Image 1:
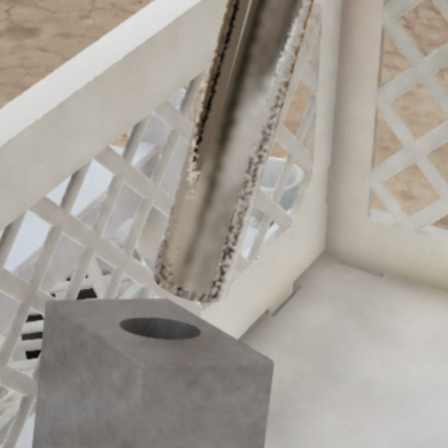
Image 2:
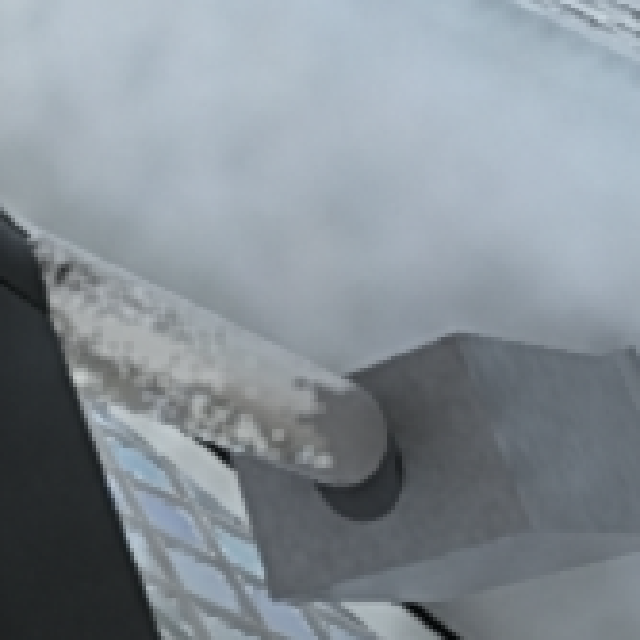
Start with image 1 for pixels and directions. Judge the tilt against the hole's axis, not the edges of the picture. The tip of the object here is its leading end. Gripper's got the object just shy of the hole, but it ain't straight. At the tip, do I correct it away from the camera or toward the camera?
Toward
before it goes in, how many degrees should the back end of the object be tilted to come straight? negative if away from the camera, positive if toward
-11°
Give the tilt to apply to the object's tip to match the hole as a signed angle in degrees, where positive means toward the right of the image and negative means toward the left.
+9°
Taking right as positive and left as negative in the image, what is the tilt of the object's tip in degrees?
-9°
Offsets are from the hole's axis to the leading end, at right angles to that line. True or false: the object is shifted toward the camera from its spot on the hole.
True
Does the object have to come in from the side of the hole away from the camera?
No
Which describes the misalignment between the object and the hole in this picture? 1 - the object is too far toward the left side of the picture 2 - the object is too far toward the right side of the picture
2
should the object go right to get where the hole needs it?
no
